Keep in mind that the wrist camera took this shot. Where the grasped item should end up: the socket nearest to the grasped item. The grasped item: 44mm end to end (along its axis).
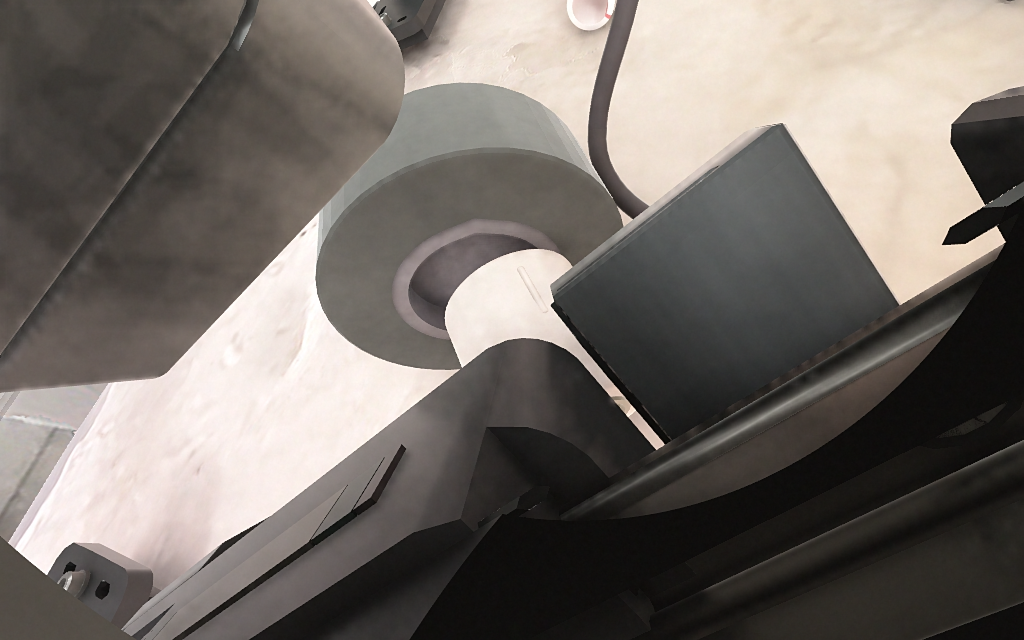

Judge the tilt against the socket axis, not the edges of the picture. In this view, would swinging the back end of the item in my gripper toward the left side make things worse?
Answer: No

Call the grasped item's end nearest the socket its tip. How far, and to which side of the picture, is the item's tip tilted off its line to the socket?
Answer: 9.0° to the left

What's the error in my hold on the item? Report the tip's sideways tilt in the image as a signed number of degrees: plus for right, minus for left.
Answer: -9.0°

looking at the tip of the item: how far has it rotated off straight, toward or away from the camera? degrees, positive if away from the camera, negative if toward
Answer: -3.3°

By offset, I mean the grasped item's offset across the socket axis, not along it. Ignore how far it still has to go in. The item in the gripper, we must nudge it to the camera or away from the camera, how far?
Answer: To the camera, 2 mm.

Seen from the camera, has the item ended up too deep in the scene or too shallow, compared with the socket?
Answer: Too deep

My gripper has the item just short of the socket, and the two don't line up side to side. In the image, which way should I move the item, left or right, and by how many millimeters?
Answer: Left, 8 mm

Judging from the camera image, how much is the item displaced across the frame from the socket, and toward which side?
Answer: 8 mm toward the right
